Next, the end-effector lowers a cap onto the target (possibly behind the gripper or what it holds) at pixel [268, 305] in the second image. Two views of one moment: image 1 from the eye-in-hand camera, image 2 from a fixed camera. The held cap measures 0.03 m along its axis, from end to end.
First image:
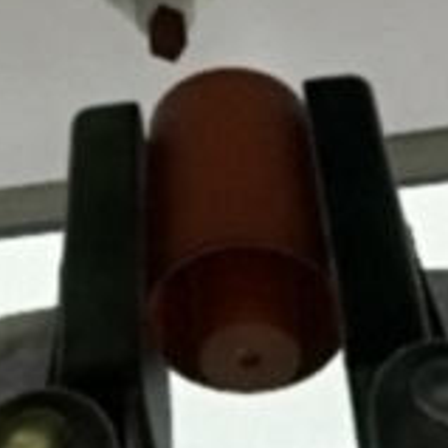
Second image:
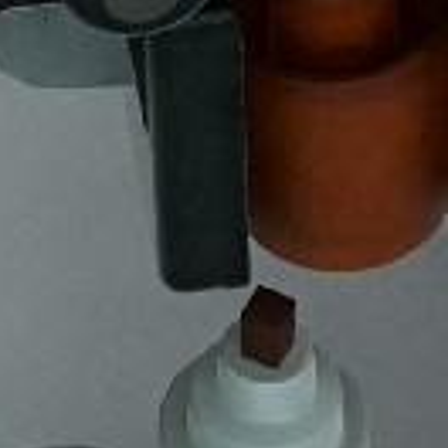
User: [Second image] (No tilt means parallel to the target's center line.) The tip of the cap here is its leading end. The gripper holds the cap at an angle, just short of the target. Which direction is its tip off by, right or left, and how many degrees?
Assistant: Right, 3 degrees

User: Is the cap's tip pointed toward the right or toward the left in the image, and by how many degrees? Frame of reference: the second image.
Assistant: Toward the right, 3°

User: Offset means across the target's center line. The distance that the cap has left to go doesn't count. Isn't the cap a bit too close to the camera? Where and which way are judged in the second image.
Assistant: No

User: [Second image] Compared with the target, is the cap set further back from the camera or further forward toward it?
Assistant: Further back

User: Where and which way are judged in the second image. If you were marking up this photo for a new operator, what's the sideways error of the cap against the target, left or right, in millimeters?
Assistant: Right, 5.5 mm

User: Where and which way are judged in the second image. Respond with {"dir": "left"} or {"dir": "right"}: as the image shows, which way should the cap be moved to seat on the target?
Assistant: {"dir": "left"}

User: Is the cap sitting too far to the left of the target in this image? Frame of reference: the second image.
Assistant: No
